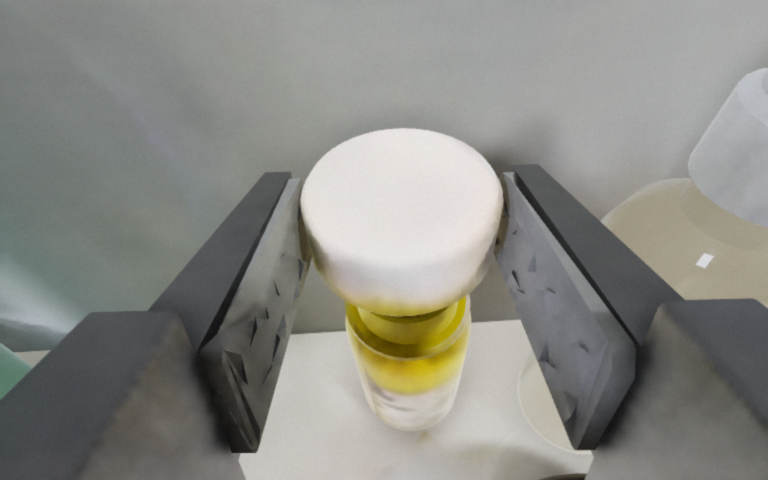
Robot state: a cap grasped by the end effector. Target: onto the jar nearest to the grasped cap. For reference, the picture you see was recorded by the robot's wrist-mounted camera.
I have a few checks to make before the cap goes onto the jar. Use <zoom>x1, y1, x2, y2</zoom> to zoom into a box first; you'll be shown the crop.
<zoom>180, 60, 600, 480</zoom>
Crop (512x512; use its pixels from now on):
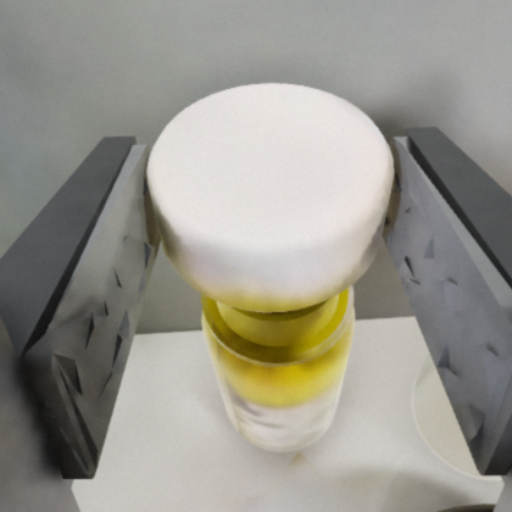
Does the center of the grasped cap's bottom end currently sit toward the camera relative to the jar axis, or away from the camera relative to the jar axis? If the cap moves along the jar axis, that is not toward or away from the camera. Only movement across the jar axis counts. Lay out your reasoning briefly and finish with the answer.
Bottom at [270, 222], jar at [275, 261]
Gap along the axis ≈ 23.7 mm
Pushed straight on, it lands at [274, 303]
Its miss has a component of 42.3 px toward the camera
Scale that way ≈ 4.52 px/mm
Offset = 42.3 / 4.52 = 9.4 mm
=> toward
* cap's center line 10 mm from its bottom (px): [269, 172]
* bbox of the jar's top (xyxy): [210, 210, 342, 321]
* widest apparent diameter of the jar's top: 133 px
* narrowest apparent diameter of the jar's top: 110 px
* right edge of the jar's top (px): [342, 258]
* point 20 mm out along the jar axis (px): [272, 192]
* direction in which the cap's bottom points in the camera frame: [0.04, 0.66, 0.75]
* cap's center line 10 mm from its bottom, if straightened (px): [267, 174]
